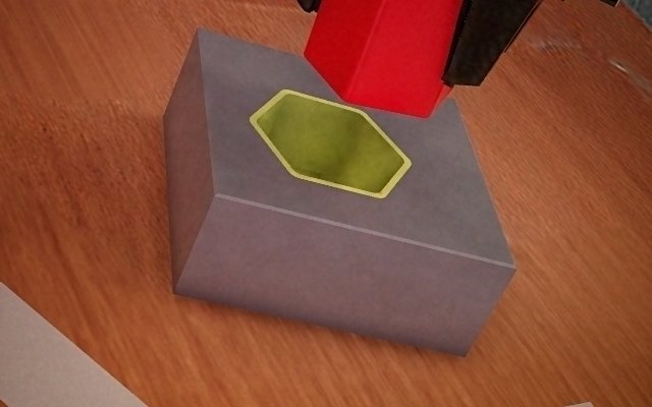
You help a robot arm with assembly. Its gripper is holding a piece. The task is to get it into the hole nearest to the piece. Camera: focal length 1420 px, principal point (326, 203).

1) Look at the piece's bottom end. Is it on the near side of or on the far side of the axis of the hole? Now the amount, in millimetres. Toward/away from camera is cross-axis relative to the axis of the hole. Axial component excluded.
3.0 mm to the far side
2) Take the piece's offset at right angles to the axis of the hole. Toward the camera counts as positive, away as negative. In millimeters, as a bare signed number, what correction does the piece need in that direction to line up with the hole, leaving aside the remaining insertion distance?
3.0
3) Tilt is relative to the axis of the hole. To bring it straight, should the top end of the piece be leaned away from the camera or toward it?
Lean it 2 degrees away from the camera.
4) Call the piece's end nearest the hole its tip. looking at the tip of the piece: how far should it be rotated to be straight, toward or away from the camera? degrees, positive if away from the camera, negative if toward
-2°
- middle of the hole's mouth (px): (329, 141)
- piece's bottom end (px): (377, 71)
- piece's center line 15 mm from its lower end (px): (395, 25)
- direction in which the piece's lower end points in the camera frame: [-0.30, 0.77, 0.56]
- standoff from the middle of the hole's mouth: 24.2 mm
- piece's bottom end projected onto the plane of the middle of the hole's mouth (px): (343, 142)
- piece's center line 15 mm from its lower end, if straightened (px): (399, 25)
